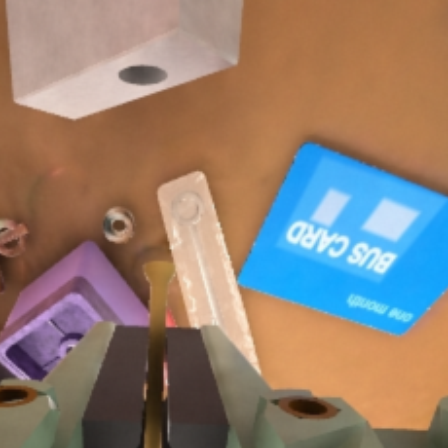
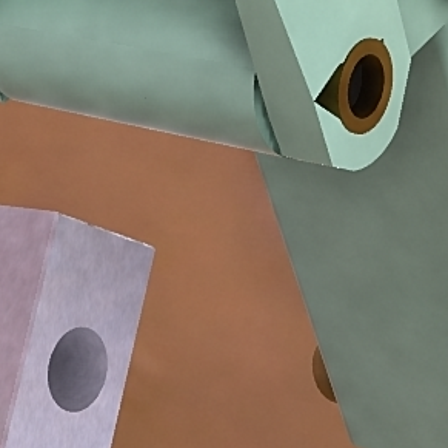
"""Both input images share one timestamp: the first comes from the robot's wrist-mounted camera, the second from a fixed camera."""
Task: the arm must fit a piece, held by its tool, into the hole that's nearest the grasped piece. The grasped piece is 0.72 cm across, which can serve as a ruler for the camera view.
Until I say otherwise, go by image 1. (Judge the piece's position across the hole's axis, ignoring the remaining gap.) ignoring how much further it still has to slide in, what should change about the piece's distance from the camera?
make it farther

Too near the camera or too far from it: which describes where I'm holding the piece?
Too near the camera.

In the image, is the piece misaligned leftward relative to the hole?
No

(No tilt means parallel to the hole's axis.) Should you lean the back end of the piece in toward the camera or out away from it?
away

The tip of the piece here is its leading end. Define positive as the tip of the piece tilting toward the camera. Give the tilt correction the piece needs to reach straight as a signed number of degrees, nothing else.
16

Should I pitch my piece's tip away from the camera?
No.
